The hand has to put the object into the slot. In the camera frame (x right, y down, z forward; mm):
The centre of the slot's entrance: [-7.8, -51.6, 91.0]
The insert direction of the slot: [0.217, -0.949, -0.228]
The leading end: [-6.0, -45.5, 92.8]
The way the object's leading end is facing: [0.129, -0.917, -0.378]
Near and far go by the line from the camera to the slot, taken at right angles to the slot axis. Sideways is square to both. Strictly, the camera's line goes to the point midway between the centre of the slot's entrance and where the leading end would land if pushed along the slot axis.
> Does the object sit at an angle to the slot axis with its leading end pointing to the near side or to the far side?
near side
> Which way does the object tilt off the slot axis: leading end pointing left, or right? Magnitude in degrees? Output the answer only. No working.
6.0 deg left
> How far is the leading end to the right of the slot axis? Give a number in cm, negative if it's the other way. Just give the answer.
0.32
